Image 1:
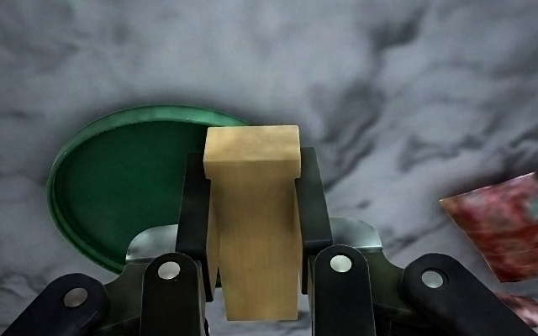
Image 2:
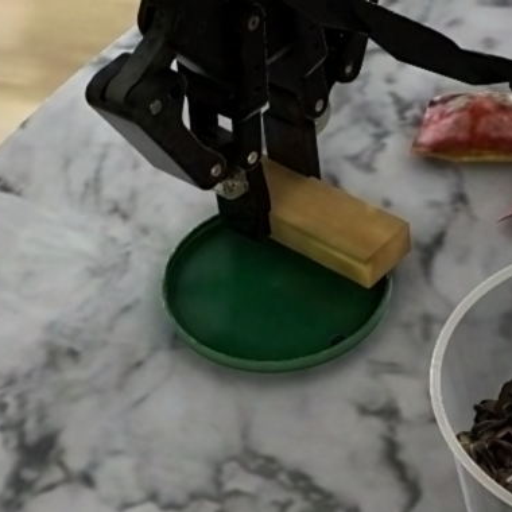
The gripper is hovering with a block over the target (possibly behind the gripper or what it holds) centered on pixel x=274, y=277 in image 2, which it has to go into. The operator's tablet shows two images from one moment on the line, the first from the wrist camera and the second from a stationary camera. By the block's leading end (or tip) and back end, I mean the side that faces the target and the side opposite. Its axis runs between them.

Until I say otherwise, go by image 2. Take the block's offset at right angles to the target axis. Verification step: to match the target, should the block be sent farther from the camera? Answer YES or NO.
NO
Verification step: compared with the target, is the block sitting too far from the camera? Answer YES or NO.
YES
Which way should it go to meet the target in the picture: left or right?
Left
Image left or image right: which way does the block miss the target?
Image right
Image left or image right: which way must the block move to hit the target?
Image left
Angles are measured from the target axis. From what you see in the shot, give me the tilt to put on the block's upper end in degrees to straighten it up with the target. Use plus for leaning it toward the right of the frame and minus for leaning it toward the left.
2°
